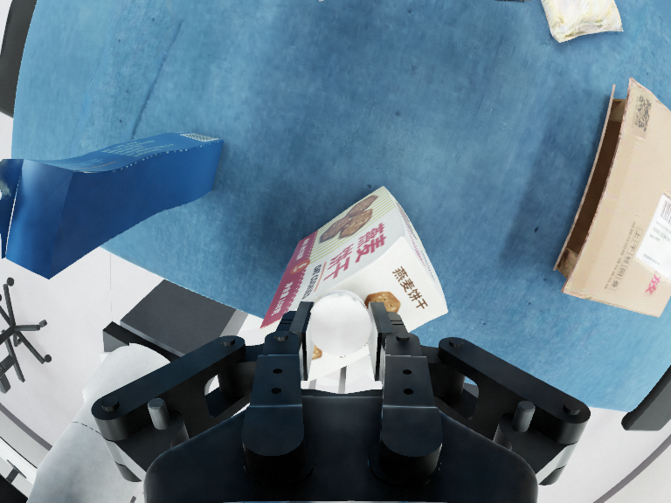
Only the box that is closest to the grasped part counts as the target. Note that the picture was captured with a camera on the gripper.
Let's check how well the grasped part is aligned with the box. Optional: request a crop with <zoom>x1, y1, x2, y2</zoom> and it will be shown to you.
<zoom>240, 180, 480, 420</zoom>
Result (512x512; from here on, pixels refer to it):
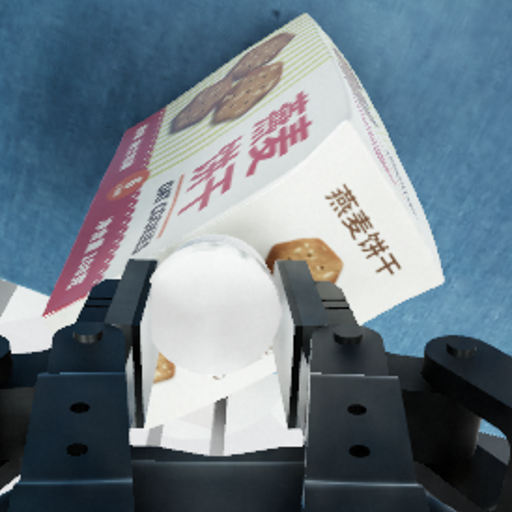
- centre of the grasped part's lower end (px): (216, 287)
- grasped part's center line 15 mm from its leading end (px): (213, 304)
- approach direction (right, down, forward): [0.07, -0.38, 0.92]
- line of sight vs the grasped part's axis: 14°
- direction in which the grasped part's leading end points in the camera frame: [0.06, -0.05, 1.00]
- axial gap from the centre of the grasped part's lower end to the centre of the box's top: 0.008 m
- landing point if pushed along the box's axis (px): (218, 268)
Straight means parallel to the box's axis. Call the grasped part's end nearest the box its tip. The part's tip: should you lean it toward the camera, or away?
toward
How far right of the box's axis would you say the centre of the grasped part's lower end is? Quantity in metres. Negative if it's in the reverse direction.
0.004
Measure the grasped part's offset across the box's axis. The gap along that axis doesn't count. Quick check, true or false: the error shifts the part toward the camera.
True
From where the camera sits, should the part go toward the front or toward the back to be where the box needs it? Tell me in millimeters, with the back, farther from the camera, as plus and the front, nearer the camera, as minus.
+21 mm
